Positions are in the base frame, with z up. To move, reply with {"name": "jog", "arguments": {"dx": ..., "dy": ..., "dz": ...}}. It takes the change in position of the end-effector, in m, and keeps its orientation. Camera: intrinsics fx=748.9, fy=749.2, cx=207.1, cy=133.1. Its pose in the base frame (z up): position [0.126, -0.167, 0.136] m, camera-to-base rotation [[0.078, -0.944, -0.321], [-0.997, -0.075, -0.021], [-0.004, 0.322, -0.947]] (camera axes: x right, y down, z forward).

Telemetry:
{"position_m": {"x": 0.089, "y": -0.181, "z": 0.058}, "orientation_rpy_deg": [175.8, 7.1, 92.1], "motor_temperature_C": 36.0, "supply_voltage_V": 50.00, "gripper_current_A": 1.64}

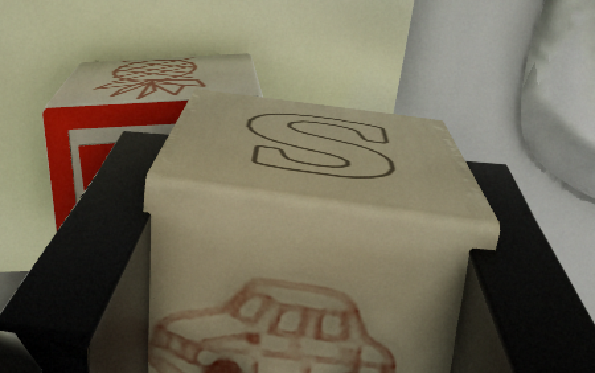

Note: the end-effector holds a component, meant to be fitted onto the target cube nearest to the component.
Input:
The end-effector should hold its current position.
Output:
{"name": "jog", "arguments": {"dx": 0.000, "dy": 0.000, "dz": 0.000}}
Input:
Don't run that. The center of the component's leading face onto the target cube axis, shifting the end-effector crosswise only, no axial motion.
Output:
{"name": "jog", "arguments": {"dx": -0.003, "dy": 0.018, "dz": 0.000}}
